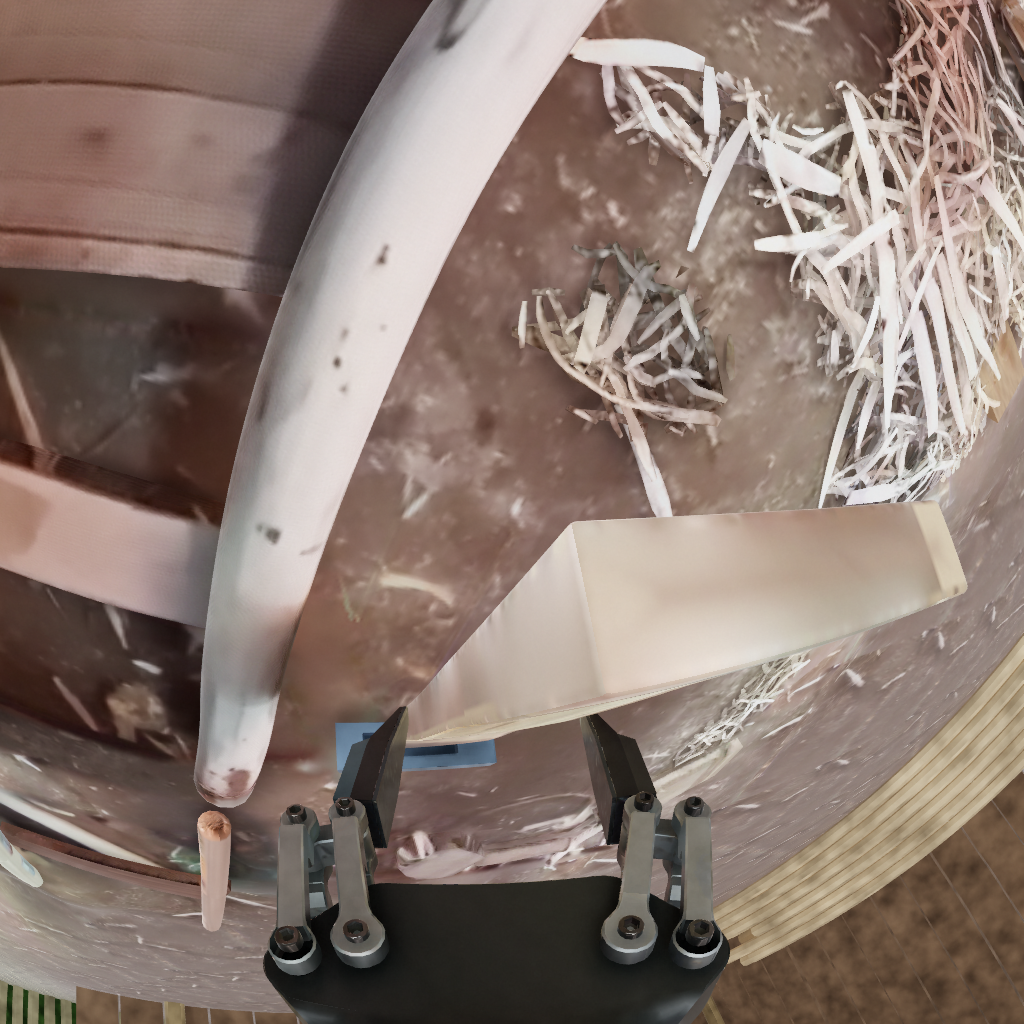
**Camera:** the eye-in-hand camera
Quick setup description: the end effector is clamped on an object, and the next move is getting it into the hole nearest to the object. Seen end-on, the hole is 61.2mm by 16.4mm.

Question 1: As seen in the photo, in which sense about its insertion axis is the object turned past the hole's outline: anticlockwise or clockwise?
anticlockwise

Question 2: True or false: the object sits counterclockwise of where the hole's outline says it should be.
True.

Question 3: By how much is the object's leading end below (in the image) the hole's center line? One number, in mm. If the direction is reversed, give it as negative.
-6

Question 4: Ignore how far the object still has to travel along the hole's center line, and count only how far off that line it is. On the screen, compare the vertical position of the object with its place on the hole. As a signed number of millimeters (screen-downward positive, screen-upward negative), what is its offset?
-6 mm

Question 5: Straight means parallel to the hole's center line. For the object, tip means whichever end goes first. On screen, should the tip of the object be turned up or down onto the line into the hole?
down

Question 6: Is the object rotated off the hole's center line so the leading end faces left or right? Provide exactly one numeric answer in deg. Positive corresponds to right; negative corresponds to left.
-1

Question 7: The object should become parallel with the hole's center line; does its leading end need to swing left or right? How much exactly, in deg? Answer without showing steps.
Right, 1 deg
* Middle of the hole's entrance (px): [410, 743]
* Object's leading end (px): [441, 734]
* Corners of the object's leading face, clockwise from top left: [393, 726], [485, 719], [488, 740], [395, 749]
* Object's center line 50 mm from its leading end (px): [453, 730]
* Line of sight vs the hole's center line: 8 deg
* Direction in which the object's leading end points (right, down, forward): [-0.26, 0.44, 0.86]
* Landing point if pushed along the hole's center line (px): [439, 737]
